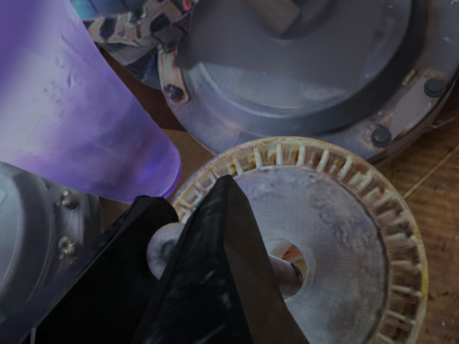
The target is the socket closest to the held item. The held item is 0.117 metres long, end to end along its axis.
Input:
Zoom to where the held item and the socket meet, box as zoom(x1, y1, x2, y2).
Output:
zoom(210, 164, 390, 344)
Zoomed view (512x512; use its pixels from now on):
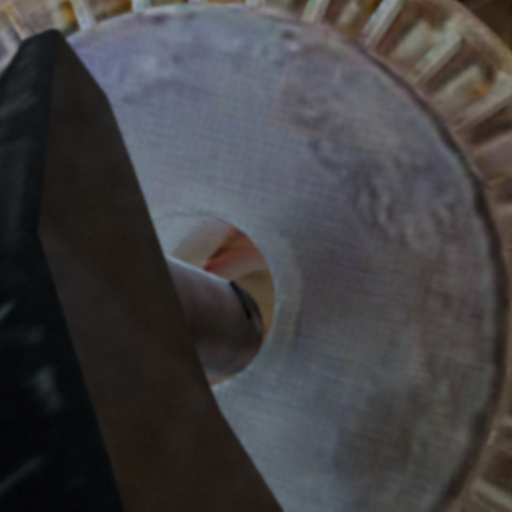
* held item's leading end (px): [216, 328]
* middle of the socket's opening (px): [188, 299]
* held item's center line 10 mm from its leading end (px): [203, 325]
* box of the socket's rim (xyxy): [105, 212, 275, 388]
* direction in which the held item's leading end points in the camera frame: [0.29, 0.25, 0.92]
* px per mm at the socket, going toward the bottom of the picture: 6.4
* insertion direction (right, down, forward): [0.29, 0.27, 0.92]

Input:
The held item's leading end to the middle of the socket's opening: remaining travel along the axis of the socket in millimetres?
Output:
Unclear when looking along the axis: about 6 to 30 mm. A look from the side would help.
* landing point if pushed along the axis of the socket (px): [234, 334]

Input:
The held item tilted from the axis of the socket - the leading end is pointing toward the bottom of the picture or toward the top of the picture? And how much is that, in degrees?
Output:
1° up

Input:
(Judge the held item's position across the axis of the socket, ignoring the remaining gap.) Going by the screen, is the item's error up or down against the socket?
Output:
The error is down on the screen.

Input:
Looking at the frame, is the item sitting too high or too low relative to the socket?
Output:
Too low
